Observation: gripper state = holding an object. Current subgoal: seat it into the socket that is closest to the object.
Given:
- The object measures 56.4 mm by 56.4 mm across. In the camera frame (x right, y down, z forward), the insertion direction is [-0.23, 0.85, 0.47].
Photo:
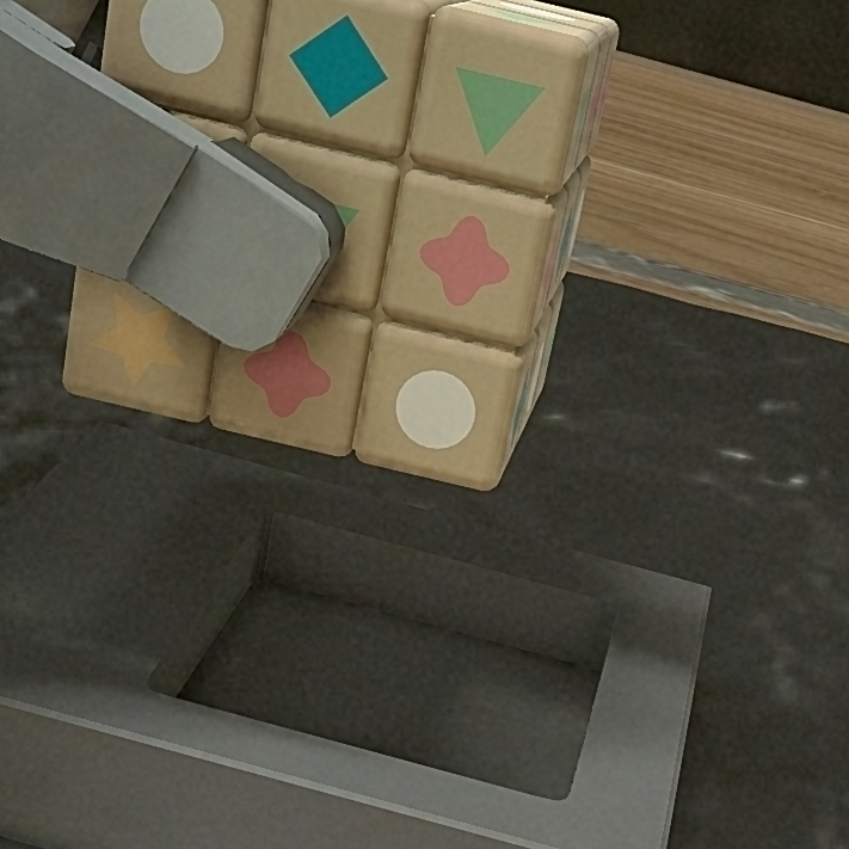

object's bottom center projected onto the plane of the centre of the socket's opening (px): [286, 610]
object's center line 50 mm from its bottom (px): [387, 28]
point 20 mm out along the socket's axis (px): [428, 524]

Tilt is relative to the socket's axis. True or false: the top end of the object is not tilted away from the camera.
False

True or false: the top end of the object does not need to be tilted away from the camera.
True

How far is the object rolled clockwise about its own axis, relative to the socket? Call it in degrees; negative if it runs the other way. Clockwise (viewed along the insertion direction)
-1

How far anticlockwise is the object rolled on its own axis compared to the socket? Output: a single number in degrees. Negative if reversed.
1

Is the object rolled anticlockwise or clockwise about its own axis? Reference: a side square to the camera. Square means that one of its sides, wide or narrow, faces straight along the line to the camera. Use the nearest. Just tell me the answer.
clockwise
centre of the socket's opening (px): [403, 642]
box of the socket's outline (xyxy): [140, 508, 620, 804]
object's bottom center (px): [323, 395]
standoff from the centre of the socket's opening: 34.9 mm

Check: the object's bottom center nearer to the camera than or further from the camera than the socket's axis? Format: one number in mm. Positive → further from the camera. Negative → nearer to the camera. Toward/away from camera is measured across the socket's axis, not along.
3.1

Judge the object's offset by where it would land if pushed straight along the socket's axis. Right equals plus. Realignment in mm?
17.7 mm
